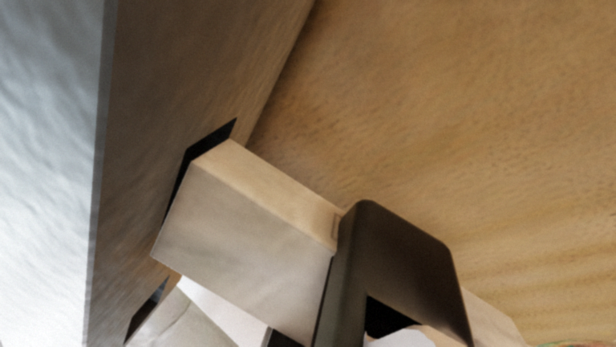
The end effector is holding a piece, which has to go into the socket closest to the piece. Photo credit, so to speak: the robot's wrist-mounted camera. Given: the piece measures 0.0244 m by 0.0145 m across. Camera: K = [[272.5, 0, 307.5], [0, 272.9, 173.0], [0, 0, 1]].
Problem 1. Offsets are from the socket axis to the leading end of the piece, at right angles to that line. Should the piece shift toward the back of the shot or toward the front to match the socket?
Toward the back
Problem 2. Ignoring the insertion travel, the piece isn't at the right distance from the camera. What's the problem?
It's too close to the camera.
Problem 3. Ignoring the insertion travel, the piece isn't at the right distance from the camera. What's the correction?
Move it farther from the camera.
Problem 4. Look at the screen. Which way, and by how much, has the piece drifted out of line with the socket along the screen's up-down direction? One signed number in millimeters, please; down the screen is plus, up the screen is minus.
+3.6 mm
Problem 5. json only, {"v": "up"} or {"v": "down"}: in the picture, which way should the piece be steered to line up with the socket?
{"v": "up"}
